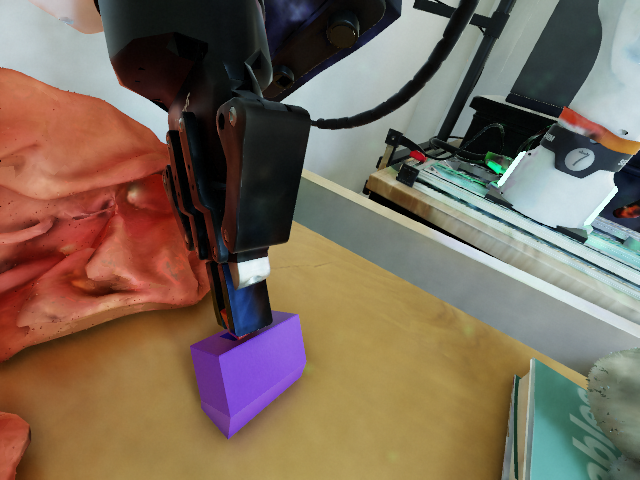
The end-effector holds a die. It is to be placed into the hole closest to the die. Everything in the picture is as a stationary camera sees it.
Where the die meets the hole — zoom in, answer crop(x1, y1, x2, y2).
crop(200, 290, 300, 390)
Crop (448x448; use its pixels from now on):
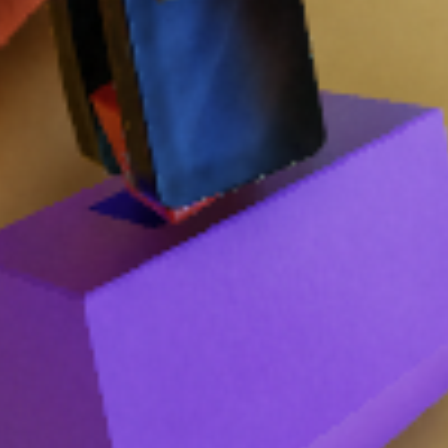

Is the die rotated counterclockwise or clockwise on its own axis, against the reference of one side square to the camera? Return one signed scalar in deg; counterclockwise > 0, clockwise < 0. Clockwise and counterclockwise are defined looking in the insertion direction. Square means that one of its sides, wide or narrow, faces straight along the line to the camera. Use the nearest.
15

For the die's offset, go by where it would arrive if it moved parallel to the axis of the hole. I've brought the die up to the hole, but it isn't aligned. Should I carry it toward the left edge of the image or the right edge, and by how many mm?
The left edge, 4.1 mm

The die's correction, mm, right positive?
-4.1 mm

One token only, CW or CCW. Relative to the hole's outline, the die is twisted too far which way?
CW

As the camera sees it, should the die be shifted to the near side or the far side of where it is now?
the far side

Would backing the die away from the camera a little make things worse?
No

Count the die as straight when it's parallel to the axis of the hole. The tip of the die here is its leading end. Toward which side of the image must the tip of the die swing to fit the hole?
Left

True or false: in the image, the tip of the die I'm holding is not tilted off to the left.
True

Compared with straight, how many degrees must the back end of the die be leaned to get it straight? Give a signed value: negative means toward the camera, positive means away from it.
+5°

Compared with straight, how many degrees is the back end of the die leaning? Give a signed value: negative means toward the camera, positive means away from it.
-5°
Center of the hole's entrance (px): [172, 192]
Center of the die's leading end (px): [205, 176]
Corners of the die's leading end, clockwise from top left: [128, 195], [232, 131], [283, 157], [174, 227]
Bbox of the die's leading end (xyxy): [128, 131, 283, 227]
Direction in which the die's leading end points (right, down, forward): [0.30, 0.93, 0.22]
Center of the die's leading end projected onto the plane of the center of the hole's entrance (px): [210, 205]
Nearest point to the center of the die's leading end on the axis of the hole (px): [167, 164]
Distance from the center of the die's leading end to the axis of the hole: 9.0 mm
